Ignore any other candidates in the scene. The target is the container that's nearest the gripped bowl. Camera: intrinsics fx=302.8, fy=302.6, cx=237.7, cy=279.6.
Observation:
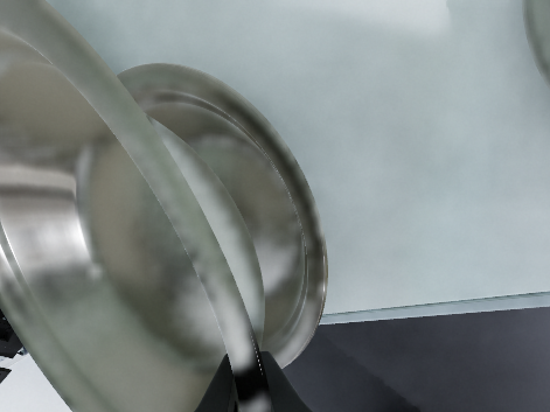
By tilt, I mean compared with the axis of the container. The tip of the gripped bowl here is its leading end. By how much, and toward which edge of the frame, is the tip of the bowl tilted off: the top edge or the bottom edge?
2° toward the bottom edge
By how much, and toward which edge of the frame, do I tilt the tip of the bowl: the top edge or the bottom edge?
2° toward the top edge
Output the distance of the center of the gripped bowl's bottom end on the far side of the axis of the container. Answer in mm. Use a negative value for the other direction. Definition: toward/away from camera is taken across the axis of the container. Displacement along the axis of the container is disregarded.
-31
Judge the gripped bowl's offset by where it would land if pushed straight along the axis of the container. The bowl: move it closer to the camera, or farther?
Farther
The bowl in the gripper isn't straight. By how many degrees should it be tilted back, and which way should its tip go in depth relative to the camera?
3°, tip away from the camera
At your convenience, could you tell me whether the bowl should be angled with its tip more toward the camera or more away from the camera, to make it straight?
Away
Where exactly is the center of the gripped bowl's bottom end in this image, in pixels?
(160, 262)
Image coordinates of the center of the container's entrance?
(172, 253)
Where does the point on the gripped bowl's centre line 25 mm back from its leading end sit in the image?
(128, 278)
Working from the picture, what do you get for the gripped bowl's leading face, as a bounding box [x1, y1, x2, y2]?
[89, 131, 260, 363]
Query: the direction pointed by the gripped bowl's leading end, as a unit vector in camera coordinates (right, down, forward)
[0.59, -0.41, 0.69]
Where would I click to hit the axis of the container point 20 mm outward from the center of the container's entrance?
(154, 263)
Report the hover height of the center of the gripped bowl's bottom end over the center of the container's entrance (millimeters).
37 mm
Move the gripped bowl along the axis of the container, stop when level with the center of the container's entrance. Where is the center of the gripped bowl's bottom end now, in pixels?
(197, 243)
